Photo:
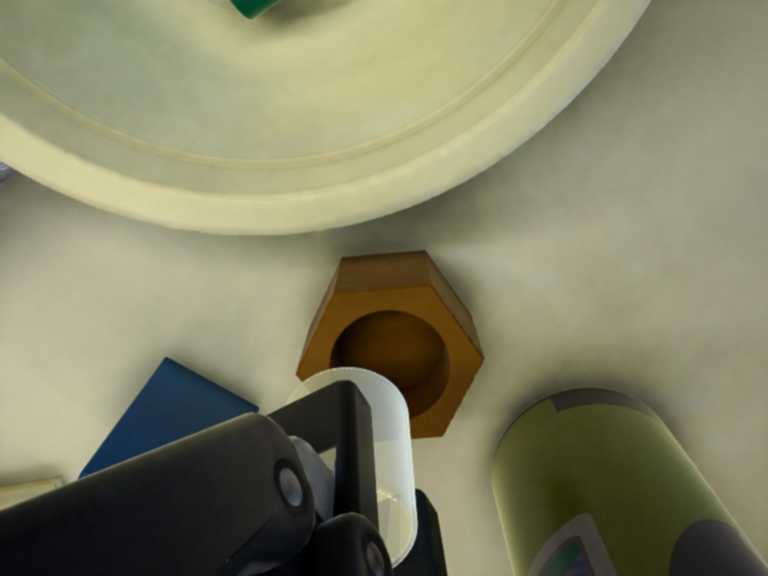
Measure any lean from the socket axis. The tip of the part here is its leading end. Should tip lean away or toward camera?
away
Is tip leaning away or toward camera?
toward
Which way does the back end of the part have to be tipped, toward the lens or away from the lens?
Toward the lens
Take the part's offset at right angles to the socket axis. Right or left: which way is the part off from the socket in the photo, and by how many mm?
Left, 8.4 mm
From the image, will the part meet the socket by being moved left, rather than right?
No
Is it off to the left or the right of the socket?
left
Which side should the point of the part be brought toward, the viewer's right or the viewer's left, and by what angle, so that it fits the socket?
The viewer's right, 5°
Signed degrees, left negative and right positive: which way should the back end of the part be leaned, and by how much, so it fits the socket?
-5°
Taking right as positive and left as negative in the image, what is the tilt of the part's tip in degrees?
-5°
